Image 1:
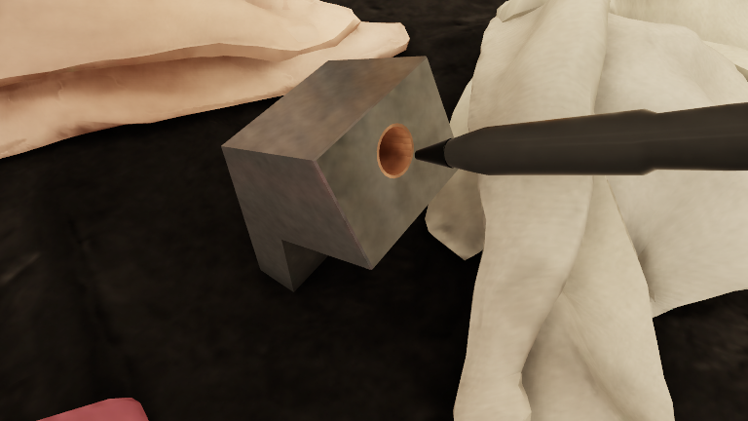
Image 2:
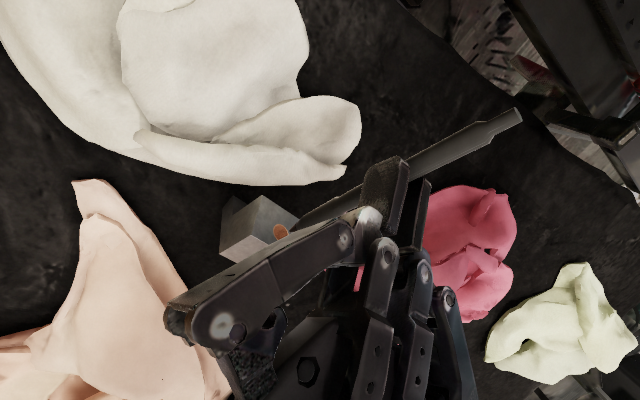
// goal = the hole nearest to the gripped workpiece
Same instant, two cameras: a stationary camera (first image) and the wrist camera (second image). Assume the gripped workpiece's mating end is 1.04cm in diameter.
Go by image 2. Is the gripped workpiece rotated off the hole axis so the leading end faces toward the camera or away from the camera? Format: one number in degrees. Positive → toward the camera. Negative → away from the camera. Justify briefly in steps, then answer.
If it were straight, the gripped workpiece would be seen about 47° from end-on
It's seen about 40° from end-on
Its back end leans 47 - 40 = 7° toward the camera, so its leading end points away from the camera
Answer: -7
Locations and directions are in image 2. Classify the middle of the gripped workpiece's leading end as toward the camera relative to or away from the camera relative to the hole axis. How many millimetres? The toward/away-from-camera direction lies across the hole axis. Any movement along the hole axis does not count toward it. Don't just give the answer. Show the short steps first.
Image 2: leading end at [290, 231], hole at [281, 233]
Image 1: leading end at [417, 155], hole at [395, 151]
Let g be the gap along the axis, d the offset away from image 2's camera, and s the offset downward in image 2
s ≈ 1.8 mm
In image 2 it looks 6.2 mm out along the axis: 0.71 g + 0.7 d = 6.2
In image 1 it looks 0.4 mm across the axis (down is positive): 1.0 d + 0.02 s = 0.4
Solving: g = 8.4 mm, d = 0.4 mm
Answer: Away, 0.4 mm
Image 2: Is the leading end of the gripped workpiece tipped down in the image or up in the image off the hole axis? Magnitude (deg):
Up, 1°
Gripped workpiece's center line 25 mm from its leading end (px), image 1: [514, 149]
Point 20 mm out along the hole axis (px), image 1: [463, 159]
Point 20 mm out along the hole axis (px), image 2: [300, 222]
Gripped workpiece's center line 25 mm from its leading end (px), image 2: [313, 219]
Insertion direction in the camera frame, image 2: [-0.70, 0.41, 0.58]
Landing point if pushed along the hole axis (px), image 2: [282, 235]
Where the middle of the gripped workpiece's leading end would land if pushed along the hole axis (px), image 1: [390, 151]
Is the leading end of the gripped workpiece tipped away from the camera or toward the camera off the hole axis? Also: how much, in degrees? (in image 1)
Away, 1°
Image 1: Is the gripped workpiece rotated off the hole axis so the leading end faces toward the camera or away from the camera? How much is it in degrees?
Away, 1°
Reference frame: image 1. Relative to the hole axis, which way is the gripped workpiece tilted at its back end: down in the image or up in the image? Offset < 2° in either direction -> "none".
Up
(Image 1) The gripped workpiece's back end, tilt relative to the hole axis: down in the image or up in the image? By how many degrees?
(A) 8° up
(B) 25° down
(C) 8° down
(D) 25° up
A
